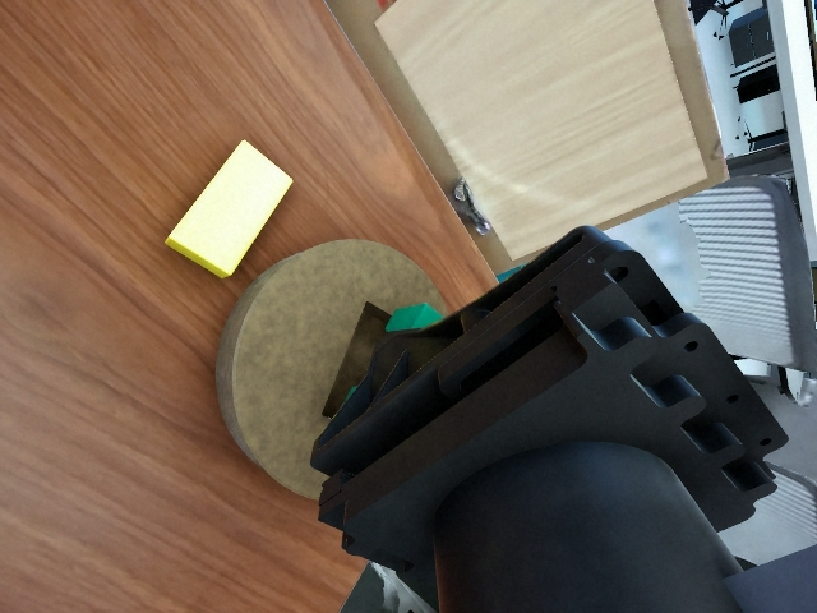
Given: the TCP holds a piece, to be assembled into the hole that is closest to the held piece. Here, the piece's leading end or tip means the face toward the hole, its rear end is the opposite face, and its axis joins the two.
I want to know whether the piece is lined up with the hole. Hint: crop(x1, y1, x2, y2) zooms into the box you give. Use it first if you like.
crop(270, 210, 550, 490)
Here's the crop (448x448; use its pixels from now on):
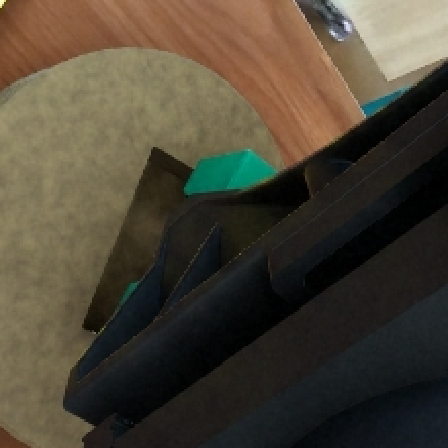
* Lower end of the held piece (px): (191, 258)
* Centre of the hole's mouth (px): (157, 249)
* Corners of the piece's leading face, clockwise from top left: (200, 157), (261, 204), (181, 365), (107, 322)
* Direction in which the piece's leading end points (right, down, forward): [-0.52, 0.10, 0.85]
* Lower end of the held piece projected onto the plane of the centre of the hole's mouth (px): (171, 255)
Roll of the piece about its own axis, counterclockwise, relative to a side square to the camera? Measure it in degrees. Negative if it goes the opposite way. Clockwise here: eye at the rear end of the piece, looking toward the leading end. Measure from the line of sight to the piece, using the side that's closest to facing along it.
-25.2
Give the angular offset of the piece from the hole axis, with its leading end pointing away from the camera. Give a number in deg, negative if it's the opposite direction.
8.2
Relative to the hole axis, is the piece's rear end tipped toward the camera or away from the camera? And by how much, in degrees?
Toward, 8.2°
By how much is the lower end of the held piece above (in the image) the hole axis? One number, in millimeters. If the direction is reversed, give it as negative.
-1.4
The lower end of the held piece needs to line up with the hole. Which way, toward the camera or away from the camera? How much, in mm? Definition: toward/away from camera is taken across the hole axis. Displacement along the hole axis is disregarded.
Toward, 6.3 mm
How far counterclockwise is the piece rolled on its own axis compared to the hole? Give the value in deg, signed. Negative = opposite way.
-8.9
